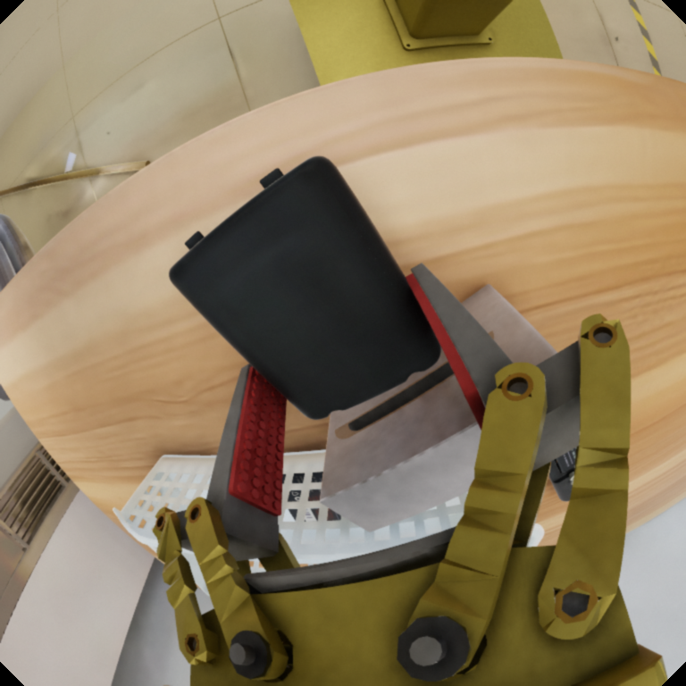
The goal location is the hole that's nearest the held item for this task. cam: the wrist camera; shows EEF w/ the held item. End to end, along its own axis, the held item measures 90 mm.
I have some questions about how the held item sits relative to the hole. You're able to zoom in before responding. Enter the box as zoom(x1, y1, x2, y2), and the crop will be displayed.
zoom(120, 200, 500, 580)
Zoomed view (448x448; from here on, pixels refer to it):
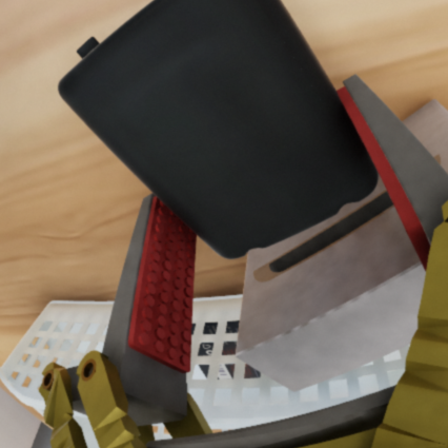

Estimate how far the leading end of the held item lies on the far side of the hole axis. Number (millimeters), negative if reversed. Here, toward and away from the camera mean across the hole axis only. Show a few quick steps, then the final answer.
Leading end at x=301, y=228, hole at x=342, y=228
Gap along the axis ≈ 9.7 mm
Pushed straight in, it lands at x=317, y=244
Its miss has a component of 5.2 px away from the camera
Scale that way ≈ 1.56 px/mm
Offset = 5.2 / 1.56 = 3.3 mm
So: +3.3

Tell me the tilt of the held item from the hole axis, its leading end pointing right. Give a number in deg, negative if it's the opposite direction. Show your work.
Leading end at x=301, y=228
50 mm back along its center line: x=215, y=123
If it were straight, that would be at x=200, y=124
The difference has a component of 13.0 px right
At about 3.42 px/mm, that's 13.0 / 3.42 = 3.8 mm
Its back end leans asin(3.8 / 50) = 4° that way, so its leading end points left
So: -4

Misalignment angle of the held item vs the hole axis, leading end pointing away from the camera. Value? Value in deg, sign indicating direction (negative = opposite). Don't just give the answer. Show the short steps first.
If it were straight, the held item would be seen about 60° from end-on
It's seen about 49° from end-on
Its back end leans 60 - 49 = 11° toward the camera, so its leading end points away from the camera
So: +11
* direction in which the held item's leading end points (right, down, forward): [0.54, 0.67, 0.51]
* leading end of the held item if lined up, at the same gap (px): x=326, y=210
